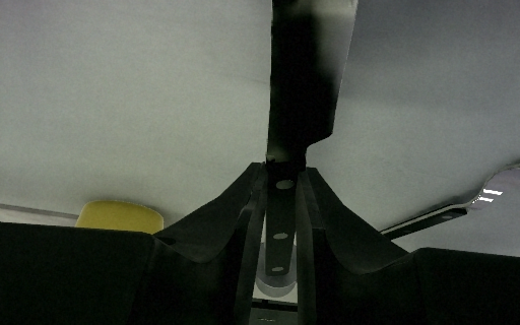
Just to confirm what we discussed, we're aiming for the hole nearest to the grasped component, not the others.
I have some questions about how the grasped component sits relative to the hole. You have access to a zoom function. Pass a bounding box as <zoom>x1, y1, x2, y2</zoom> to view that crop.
<zoom>200, 215, 310, 325</zoom>
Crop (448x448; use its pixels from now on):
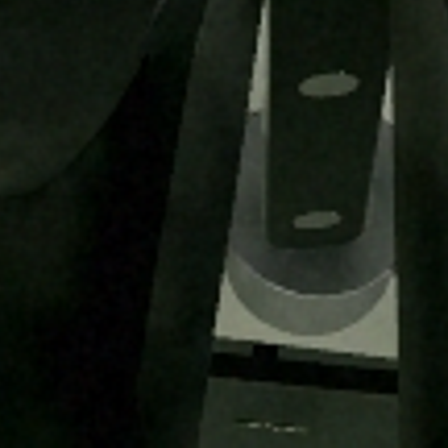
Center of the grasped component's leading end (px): (311, 231)
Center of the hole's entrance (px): (318, 192)
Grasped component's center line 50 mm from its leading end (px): (323, 91)
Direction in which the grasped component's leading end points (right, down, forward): [0.01, 0.53, 0.85]
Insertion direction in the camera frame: [0.00, 0.41, 0.91]
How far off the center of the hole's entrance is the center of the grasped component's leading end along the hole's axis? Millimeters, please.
Can't tell exactly when looking along the axis: about 0 to 23 mm. A look from the side would help.
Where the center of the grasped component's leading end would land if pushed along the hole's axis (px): (310, 235)
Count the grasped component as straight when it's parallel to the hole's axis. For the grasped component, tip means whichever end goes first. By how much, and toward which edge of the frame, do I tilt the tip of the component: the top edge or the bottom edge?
8.1° toward the top edge
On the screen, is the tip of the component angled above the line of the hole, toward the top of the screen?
No
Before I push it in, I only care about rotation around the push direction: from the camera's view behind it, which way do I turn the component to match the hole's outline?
Clockwise
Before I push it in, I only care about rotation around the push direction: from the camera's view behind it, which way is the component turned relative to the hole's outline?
Counterclockwise
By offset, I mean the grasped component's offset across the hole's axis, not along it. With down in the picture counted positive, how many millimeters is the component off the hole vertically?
6 mm
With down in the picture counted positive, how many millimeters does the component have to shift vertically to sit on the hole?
-6 mm
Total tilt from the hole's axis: 8.1°
